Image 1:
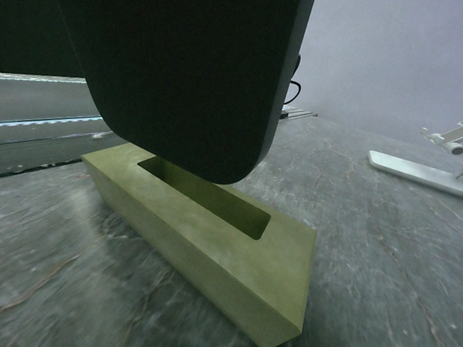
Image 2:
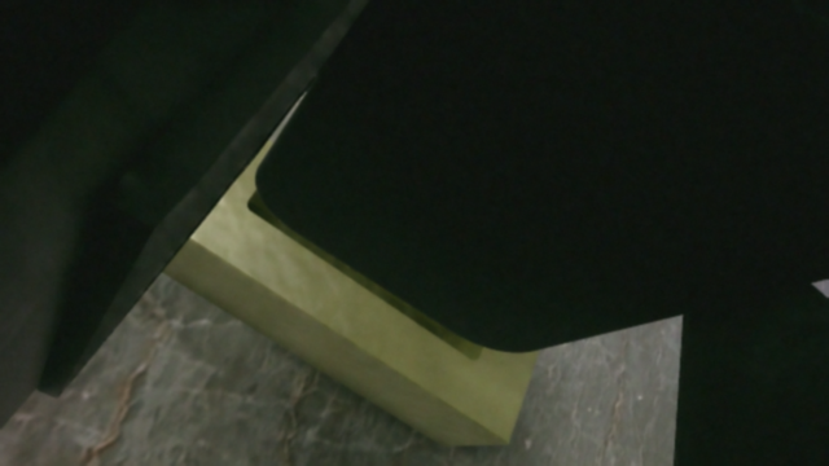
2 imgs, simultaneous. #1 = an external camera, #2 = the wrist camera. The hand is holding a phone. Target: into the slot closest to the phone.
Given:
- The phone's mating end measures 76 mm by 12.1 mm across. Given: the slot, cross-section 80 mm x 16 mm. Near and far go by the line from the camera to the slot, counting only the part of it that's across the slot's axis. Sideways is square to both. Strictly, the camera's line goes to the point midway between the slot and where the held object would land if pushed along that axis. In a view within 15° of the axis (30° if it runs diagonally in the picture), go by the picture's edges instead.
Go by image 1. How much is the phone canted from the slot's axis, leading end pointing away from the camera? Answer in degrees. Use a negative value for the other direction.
-1
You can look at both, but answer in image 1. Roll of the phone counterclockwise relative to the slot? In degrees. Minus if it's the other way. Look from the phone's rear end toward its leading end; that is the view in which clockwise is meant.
2
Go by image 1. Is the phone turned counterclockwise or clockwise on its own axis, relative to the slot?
counterclockwise
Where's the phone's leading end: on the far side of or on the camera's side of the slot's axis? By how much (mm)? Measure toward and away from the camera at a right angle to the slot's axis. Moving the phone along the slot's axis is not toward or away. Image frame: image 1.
camera's side, 2.9 mm
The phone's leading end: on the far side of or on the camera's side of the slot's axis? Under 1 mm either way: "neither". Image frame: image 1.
camera's side
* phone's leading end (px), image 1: x=169, y=152
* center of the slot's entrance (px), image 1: x=195, y=186
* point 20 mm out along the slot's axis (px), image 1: x=194, y=152
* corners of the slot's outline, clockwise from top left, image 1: x=135, y=163, x=159, y=154, x=272, y=215, x=258, y=242
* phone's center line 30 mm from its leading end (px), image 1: x=157, y=59
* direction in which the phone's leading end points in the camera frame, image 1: [-0.12, 0.82, 0.55]
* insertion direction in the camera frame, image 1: [-0.13, 0.81, 0.57]
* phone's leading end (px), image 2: x=385, y=266
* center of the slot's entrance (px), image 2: x=379, y=266
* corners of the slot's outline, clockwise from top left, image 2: x=275, y=162, x=495, y=317, x=477, y=363, x=243, y=206
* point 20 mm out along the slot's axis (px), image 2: x=412, y=247
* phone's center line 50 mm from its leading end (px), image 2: x=505, y=191
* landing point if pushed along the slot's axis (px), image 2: x=351, y=286
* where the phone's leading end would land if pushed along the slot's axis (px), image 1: x=174, y=192
